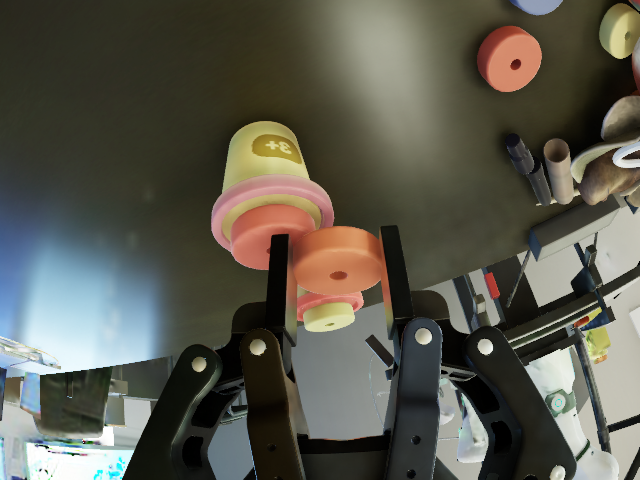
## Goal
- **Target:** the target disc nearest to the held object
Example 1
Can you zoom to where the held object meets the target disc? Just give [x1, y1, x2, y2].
[140, 20, 500, 380]
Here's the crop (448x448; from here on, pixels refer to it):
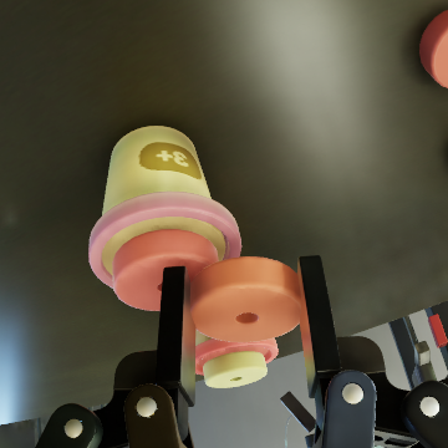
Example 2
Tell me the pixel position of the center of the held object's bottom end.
(245, 289)
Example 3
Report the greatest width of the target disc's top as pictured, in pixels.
109 px
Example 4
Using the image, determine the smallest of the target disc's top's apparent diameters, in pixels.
55 px
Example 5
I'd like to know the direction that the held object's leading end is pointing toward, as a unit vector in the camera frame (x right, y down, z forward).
[-0.01, -0.82, 0.58]
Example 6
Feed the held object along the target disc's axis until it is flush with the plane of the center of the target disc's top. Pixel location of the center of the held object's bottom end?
(242, 273)
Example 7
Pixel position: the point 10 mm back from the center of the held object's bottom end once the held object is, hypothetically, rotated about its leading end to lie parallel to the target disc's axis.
(251, 316)
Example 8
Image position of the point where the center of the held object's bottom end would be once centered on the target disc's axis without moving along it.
(169, 303)
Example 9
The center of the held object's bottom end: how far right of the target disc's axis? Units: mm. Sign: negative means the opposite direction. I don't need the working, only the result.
25.2
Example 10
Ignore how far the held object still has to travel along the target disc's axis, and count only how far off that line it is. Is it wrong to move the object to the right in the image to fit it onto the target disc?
Yes
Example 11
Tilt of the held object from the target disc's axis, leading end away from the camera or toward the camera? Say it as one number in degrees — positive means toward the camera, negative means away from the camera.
-5
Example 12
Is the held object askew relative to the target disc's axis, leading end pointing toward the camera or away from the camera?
away
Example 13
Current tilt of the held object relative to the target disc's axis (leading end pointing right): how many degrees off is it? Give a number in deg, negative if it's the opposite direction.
9
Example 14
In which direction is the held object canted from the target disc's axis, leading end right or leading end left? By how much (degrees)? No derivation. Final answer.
right, 9°
